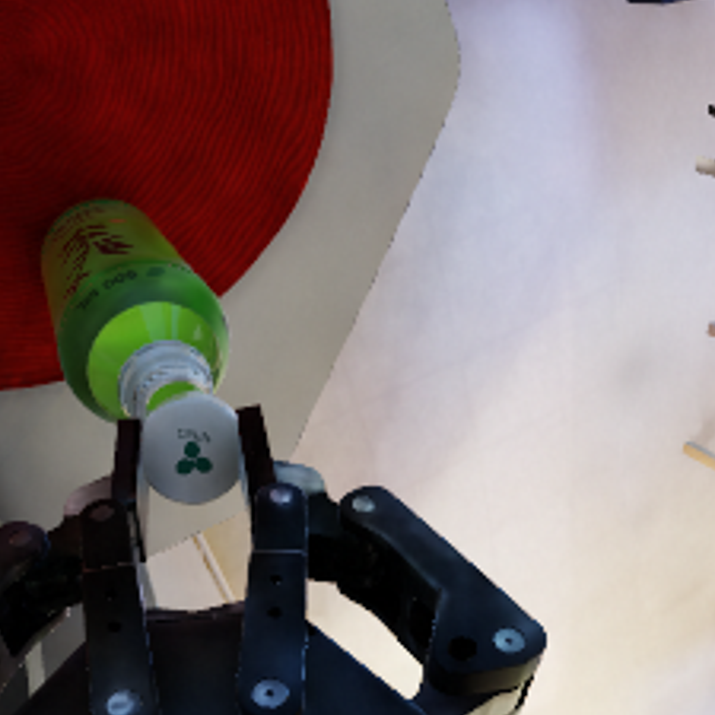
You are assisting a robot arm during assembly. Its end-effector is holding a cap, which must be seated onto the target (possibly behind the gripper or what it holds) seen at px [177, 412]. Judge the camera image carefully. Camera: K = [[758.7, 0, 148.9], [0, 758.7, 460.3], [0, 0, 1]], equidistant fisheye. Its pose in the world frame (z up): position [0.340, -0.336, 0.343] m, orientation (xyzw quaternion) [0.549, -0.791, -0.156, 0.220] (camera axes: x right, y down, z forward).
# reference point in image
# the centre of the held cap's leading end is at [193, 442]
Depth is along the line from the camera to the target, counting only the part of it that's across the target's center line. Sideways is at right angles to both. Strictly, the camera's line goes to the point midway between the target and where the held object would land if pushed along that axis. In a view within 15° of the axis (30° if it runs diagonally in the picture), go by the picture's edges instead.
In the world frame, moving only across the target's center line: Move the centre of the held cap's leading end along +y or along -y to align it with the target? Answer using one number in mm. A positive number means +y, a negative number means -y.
0.4
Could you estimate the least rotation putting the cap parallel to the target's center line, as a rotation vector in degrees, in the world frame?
[8, -22, 0]
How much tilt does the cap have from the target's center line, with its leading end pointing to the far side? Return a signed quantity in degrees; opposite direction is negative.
23
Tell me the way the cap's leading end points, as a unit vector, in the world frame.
[-0.38, -0.13, -0.92]
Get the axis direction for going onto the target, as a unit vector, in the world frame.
[0.00, 0.00, -1.00]
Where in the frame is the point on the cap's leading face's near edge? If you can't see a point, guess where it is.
[172, 395]
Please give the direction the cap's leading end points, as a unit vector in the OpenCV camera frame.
[0.07, -0.19, 0.98]
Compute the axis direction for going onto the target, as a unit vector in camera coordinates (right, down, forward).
[-0.18, -0.49, 0.85]
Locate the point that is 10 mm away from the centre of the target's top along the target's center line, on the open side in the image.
[184, 426]
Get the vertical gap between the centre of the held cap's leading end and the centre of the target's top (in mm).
19.4 mm
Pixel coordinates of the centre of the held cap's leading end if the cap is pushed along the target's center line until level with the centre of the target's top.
[179, 413]
